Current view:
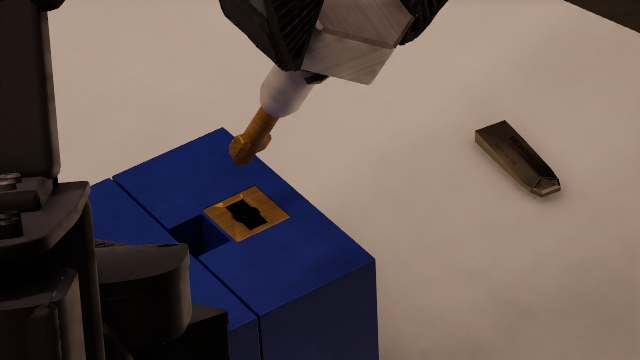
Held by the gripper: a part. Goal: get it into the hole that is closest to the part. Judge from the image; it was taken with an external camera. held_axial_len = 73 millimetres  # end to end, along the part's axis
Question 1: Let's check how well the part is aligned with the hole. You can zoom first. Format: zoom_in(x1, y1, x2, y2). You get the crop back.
zoom_in(90, 20, 360, 290)
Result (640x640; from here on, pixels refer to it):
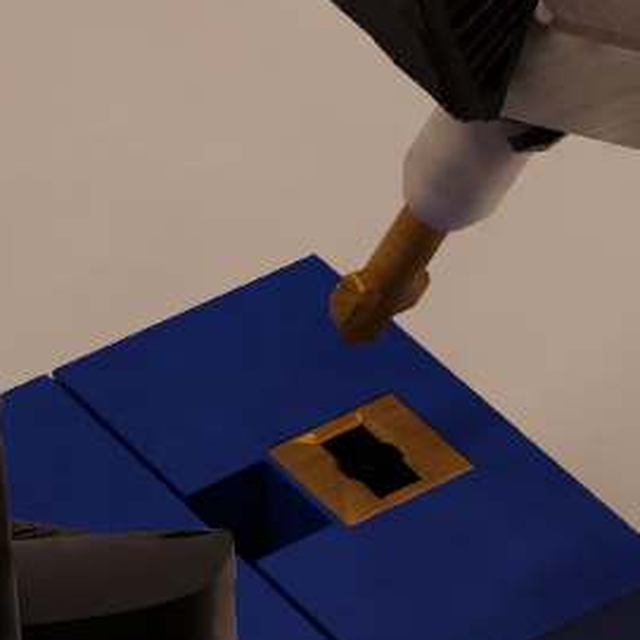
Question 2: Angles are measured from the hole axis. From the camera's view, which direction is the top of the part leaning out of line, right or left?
Right
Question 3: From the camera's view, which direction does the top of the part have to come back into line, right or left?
Left
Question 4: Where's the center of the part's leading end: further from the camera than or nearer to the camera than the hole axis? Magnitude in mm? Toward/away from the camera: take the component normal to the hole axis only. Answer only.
5.3 mm further
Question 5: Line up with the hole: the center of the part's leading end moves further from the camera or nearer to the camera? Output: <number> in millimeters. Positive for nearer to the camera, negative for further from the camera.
+5.3
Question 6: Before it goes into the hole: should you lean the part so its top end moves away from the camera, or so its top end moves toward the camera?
away
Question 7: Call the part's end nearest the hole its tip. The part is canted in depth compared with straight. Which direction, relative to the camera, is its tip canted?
Away from the camera
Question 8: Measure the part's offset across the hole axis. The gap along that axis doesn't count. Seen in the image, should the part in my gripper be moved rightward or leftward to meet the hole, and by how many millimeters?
Rightward, 1.2 mm
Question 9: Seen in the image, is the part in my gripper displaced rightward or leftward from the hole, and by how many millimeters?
Leftward, 1.2 mm
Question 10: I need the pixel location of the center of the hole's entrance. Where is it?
(370, 458)
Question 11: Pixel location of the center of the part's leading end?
(350, 336)
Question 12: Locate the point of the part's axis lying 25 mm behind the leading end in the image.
(437, 202)
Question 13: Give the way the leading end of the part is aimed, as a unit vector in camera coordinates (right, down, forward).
[-0.42, 0.61, 0.68]
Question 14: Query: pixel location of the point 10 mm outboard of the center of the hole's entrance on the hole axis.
(365, 391)
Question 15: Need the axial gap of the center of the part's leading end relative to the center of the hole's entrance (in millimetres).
14.1
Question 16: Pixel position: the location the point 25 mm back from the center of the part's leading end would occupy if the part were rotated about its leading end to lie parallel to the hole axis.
(335, 162)
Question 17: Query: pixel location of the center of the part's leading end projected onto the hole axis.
(363, 363)
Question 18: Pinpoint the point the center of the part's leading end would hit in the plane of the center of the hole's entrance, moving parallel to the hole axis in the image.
(357, 430)
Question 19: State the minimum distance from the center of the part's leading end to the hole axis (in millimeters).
5.5
